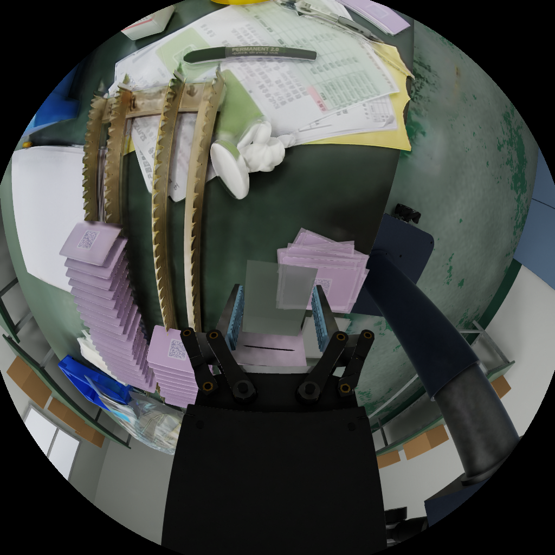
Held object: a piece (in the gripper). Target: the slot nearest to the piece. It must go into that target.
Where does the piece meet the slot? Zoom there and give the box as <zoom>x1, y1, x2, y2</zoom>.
<zoom>200, 240, 340, 380</zoom>
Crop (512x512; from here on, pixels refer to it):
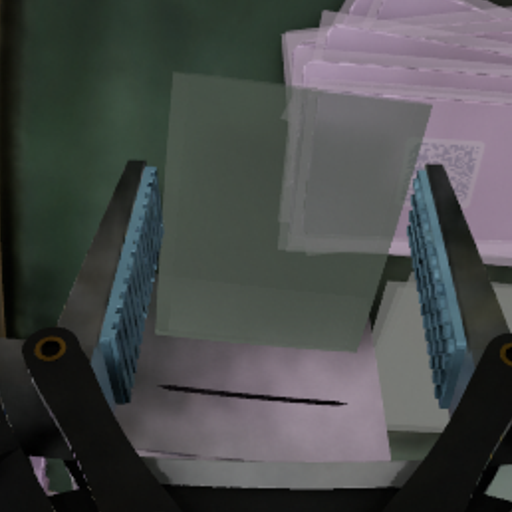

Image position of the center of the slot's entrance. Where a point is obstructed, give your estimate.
(253, 396)

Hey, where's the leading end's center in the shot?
(256, 344)

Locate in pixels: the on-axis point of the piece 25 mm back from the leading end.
(267, 288)

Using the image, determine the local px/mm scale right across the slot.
3.0

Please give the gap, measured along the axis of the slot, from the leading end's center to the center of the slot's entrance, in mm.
25.0

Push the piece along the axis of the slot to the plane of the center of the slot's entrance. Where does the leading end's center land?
(246, 395)

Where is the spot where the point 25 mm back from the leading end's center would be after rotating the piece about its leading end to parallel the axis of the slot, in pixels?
(268, 285)

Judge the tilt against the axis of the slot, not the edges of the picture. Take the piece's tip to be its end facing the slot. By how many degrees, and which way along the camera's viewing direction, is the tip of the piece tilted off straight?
2° away from the camera

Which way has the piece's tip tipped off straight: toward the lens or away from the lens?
Away from the lens, by 2°.
